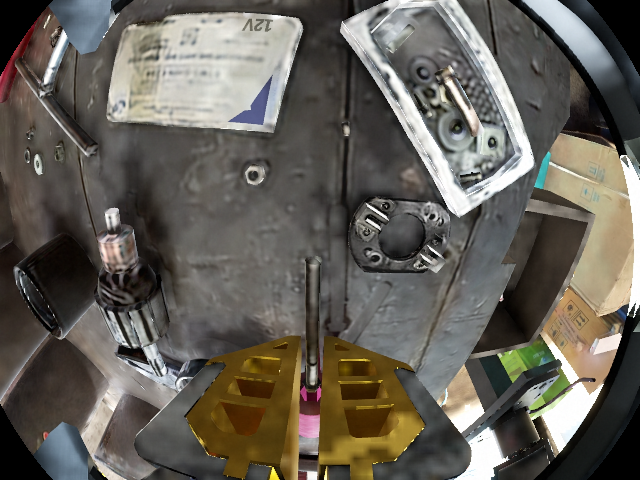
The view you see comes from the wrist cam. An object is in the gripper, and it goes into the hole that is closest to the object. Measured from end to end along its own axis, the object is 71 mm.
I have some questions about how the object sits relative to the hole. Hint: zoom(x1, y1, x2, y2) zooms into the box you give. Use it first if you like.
zoom(270, 340, 370, 440)
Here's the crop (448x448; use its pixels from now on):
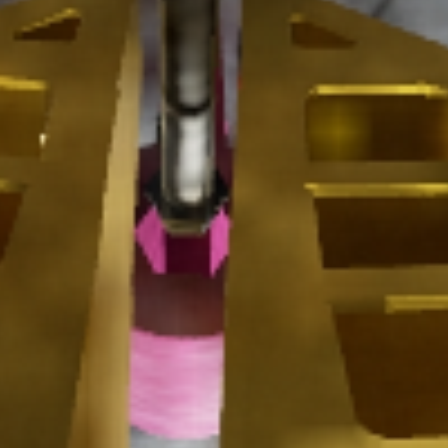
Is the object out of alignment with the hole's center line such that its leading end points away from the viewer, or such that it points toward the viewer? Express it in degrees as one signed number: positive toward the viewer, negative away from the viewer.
0
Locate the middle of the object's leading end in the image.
[187, 209]
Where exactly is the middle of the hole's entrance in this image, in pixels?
[186, 234]
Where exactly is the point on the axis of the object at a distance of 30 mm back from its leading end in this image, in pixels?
[188, 40]
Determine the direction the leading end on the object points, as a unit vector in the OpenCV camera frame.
[-0.03, 0.89, 0.45]
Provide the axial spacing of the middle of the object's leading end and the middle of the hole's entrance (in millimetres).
5.1 mm
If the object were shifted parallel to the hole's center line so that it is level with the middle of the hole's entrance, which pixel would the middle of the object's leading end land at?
[186, 232]
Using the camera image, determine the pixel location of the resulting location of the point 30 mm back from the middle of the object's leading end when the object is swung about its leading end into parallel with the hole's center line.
[189, 39]
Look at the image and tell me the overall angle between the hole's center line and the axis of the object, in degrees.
0°
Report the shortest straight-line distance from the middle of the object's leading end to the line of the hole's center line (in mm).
0.3 mm
